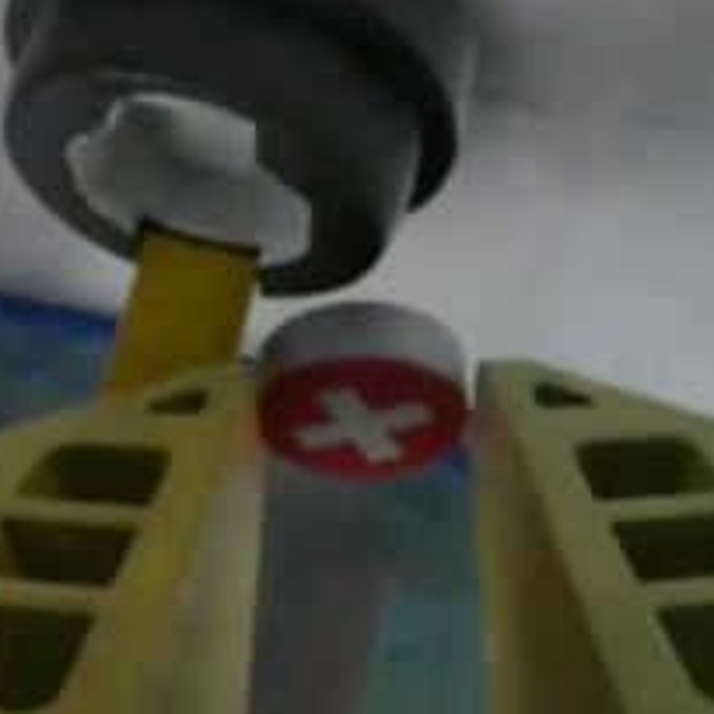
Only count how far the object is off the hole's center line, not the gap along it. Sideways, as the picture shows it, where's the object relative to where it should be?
Too far right

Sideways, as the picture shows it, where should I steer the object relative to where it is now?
Further left

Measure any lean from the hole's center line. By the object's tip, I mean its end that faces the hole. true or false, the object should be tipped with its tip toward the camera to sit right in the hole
true

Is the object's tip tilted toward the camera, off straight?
No.

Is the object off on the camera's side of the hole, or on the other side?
the other side

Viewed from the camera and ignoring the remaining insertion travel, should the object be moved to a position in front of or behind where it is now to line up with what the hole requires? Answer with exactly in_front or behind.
in_front

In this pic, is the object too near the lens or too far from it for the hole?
Too far

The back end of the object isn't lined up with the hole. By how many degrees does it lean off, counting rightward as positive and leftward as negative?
+9°

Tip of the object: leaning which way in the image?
Left

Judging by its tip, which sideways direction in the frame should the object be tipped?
Right
